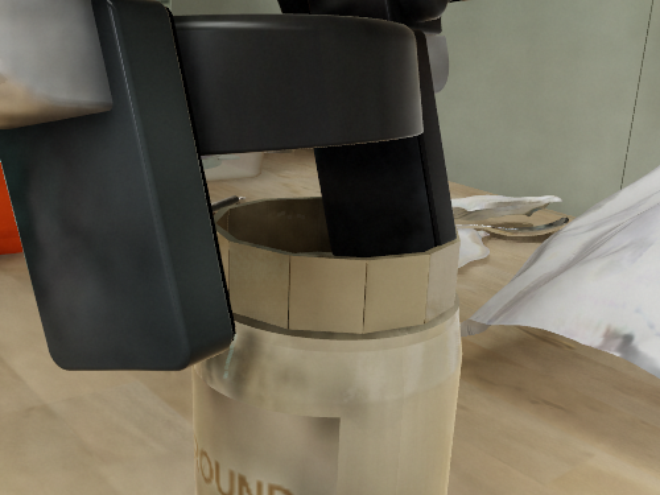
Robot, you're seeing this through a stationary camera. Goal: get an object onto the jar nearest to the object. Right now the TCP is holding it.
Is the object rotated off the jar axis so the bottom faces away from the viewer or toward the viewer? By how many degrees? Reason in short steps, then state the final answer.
Bottom at [250, 146]
10 mm back along its center line: [240, 72]
If it were straight, that would be at [251, 73]
The difference has a component of 0.8 px away from the viewer
At about 0.71 px/mm, that's 0.8 / 0.71 = 1.1 mm
Its upper end leans asin(1.1 / 10) = 6° that way, so its bottom points toward the viewer
Final answer: 6 deg toward
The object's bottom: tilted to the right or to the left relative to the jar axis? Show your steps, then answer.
Bottom at [250, 146]
10 mm back along its center line: [240, 72]
If it were straight, that would be at [251, 73]
The difference has a component of 11.7 px to the left
At about 7.75 px/mm, that's 11.7 / 7.75 = 1.5 mm
Its upper end leans asin(1.5 / 10) = 9° that way, so its bottom points to the right
Final answer: Right
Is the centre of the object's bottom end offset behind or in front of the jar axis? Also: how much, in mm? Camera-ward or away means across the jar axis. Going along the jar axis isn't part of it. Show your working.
Bottom at [250, 146], jar at [339, 224]
Gap along the axis ≈ 15.6 mm
Pushed straight on, it lands at [248, 253]
Its miss has a component of 32.1 px toward the viewer
Scale that way ≈ 1.66 px/mm
Offset = 32.1 / 1.66 = 19.3 mm
Final answer: 19.3 mm in front
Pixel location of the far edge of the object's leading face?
[262, 140]
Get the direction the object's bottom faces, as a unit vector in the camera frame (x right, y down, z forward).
[0.07, 0.97, 0.21]
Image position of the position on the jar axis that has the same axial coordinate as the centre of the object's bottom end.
[343, 134]
